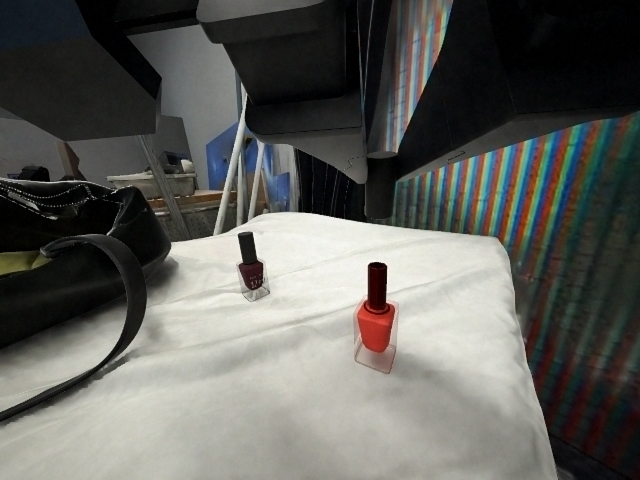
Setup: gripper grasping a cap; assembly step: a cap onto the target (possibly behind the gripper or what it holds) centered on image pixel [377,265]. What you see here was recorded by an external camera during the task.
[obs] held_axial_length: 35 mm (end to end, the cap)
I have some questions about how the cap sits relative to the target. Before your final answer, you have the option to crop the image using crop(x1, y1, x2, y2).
crop(310, 90, 510, 290)
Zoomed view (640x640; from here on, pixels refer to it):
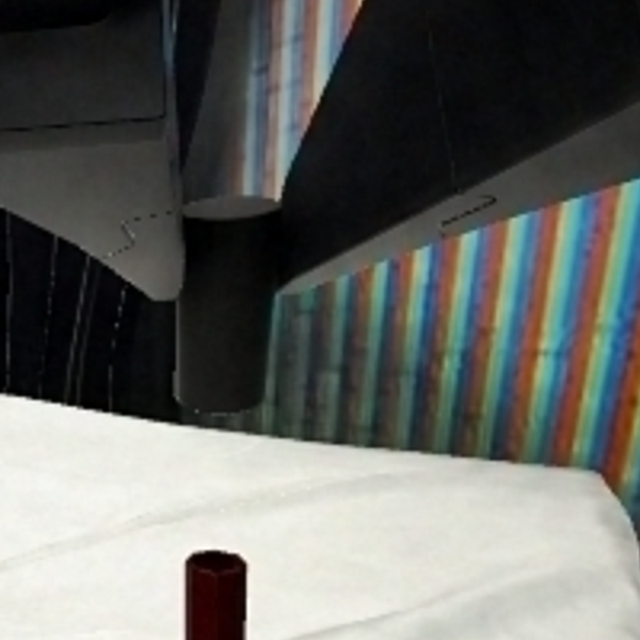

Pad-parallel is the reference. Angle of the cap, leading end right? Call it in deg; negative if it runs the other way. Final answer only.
2

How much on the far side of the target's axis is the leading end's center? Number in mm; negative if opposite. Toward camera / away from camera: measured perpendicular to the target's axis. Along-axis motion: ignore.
0.6

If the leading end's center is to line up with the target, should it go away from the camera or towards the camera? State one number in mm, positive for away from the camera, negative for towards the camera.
-0.6

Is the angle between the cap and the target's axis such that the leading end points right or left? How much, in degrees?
left, 2°

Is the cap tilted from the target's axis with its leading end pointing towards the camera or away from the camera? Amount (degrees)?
away, 16°

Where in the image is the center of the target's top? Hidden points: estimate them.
x=215, y=561

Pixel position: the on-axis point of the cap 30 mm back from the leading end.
x=227, y=234

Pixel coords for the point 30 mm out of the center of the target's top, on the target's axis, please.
x=218, y=421

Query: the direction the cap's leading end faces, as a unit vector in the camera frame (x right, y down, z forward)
[0.11, 0.83, 0.54]

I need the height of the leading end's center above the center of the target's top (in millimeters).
35.1 mm

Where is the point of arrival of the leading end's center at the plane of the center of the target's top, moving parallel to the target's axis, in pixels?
x=216, y=560
